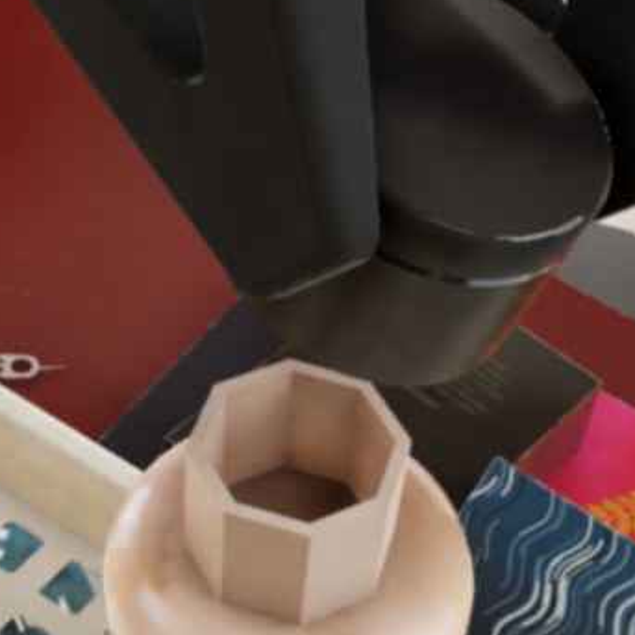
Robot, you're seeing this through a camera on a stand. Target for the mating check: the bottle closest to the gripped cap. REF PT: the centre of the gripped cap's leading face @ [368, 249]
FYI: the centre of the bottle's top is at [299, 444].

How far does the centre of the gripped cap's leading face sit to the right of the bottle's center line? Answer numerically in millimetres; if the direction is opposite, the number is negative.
4.0
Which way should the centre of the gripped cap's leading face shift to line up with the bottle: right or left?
Left
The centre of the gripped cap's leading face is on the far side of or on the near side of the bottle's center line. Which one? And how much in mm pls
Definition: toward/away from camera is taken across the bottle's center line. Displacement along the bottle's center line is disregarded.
Near side, 1.8 mm
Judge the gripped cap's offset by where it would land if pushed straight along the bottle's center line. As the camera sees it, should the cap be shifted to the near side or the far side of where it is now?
the far side
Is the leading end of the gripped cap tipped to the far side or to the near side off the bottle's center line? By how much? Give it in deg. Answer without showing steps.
Far side, 4.4°
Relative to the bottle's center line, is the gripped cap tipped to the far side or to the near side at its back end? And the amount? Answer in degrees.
Near side, 4.4°
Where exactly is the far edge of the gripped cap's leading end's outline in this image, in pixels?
[383, 135]
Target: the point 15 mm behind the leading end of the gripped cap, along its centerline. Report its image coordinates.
[442, 128]
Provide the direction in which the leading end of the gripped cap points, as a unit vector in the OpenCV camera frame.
[-0.42, 0.49, 0.77]
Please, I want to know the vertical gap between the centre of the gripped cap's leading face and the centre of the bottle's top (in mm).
28.7 mm
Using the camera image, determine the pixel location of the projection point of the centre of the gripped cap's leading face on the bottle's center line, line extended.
[322, 227]
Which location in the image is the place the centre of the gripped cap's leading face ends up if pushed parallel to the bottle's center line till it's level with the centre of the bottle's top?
[338, 463]
